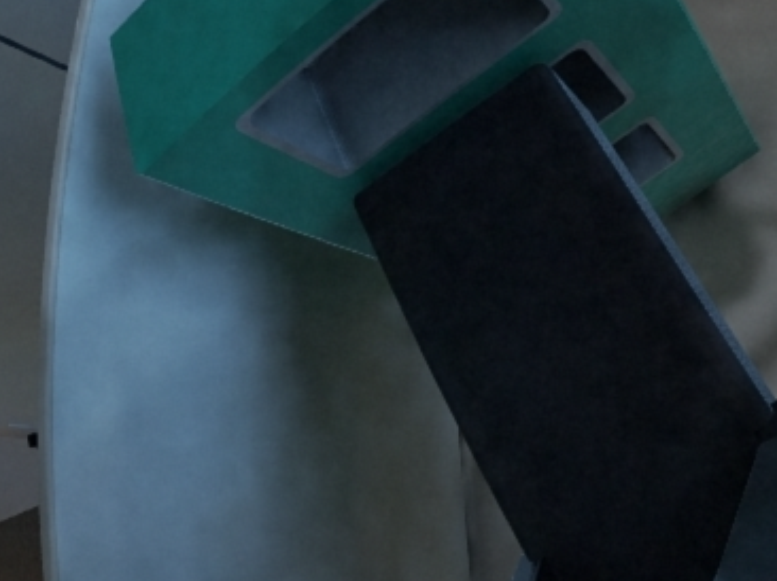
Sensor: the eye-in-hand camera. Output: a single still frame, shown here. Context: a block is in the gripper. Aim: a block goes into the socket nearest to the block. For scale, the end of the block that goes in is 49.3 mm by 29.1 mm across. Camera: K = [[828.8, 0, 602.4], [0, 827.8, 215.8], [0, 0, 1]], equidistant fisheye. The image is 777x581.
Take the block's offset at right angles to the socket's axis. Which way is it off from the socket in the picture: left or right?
Left
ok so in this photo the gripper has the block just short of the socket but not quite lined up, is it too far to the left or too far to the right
too far to the left
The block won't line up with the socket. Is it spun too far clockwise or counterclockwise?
It's spun 2° too far clockwise.
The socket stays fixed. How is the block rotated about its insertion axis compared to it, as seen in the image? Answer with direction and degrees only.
clockwise 2 degrees
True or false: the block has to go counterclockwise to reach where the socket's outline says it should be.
True.
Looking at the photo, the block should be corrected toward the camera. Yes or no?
No
